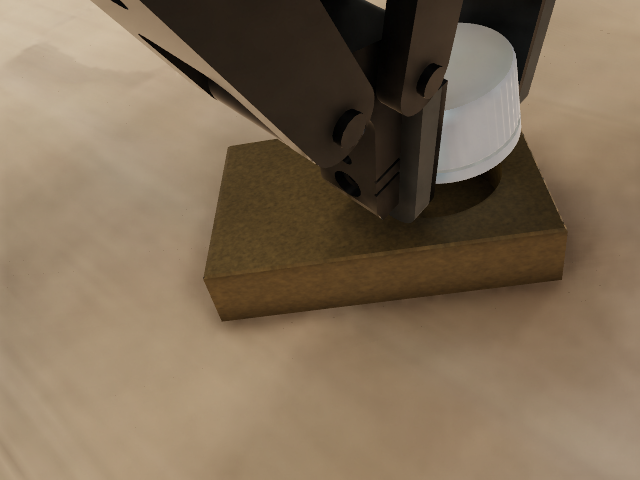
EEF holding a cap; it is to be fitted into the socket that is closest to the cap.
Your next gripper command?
Tilt the cap's tail end 5 deg right and 7 deg away from the camera, pivoting on its leading end. Move the cap 4.3 mm left and 3.0 mm away from the camera. Then guide it straight in.

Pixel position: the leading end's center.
(446, 133)

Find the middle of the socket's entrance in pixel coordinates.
(429, 171)

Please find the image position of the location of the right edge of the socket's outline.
(501, 166)

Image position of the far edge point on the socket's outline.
(428, 132)

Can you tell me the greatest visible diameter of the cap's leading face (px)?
145

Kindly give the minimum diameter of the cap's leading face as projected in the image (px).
92

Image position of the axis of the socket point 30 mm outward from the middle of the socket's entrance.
(420, 52)

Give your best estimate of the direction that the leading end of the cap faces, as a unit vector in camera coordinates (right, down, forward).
[0.27, 0.64, 0.72]

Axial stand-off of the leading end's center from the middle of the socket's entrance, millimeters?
12.1 mm

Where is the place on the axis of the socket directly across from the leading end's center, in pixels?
(426, 128)

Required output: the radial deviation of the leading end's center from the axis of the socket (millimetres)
5.2
